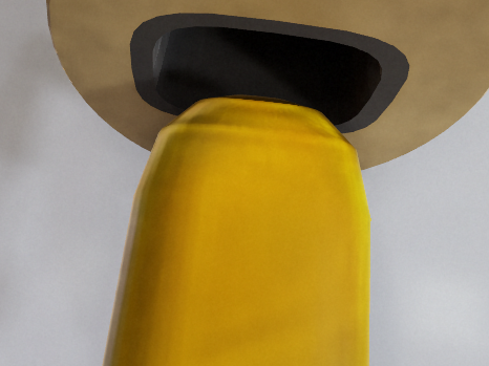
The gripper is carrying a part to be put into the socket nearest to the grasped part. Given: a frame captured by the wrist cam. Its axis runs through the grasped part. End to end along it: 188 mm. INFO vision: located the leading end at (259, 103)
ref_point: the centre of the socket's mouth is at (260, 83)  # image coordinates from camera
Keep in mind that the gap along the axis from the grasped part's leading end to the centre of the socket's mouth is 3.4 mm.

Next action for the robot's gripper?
Swing the part's tail end 15° toward the camera, pivoting on its leading end. Then slide it straight in.
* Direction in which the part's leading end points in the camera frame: [0.12, -0.95, 0.28]
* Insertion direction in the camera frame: [0.13, -0.85, 0.51]
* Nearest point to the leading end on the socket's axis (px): (259, 102)
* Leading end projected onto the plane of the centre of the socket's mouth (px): (260, 84)
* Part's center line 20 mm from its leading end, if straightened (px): (248, 244)
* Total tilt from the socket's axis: 15°
